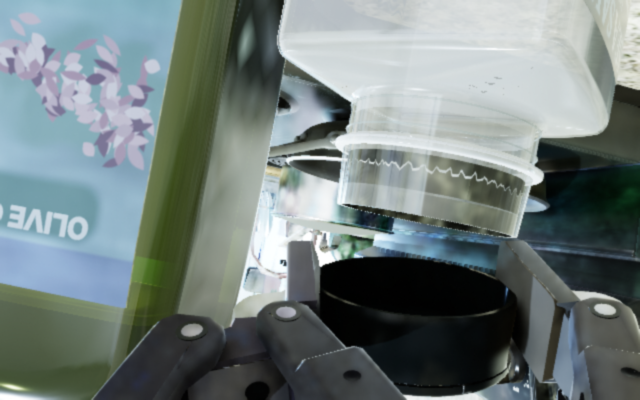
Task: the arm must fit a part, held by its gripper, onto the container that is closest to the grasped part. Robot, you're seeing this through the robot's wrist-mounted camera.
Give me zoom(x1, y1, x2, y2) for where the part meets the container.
zoom(250, 70, 580, 400)
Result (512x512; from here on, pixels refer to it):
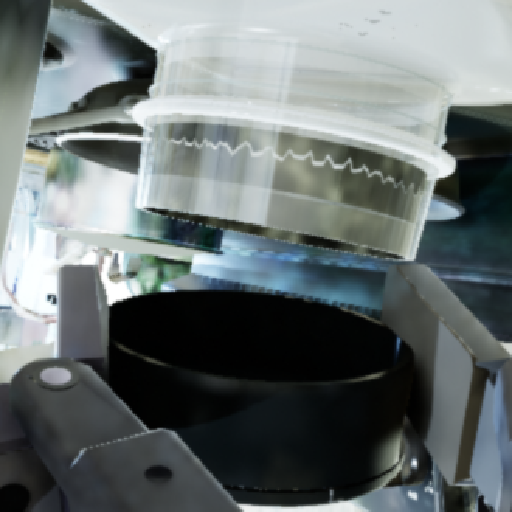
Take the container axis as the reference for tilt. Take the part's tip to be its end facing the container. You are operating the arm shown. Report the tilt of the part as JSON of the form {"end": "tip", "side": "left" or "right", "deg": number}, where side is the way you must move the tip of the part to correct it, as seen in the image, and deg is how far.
{"end": "tip", "side": "right", "deg": 5}
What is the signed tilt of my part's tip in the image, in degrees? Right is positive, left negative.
-5°
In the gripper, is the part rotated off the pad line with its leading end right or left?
right
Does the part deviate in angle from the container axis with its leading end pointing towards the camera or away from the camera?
towards
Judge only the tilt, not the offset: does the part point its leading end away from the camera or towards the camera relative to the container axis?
towards
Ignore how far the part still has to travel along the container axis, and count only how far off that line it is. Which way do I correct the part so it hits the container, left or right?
right
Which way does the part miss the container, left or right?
left
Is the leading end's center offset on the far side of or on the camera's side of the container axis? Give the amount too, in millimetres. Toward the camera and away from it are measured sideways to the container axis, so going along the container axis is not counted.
Can't tell exactly from this view: somewhere between 8.0 mm to the camera's side and 16.0 mm to the far side. A closer look or another angle would help.
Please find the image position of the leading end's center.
[250, 329]
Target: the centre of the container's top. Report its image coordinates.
[270, 235]
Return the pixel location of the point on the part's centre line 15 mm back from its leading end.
[243, 411]
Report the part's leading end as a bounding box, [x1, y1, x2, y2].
[92, 288, 414, 386]
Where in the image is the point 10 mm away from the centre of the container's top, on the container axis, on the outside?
[260, 291]
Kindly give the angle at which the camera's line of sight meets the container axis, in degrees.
87 degrees
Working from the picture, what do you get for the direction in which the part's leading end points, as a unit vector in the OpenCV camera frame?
[0.05, -0.99, -0.16]
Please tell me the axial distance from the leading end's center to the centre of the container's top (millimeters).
16.7 mm
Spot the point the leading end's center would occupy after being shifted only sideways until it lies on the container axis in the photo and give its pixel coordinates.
[253, 329]
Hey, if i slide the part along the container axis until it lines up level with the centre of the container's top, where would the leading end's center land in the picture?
[266, 234]
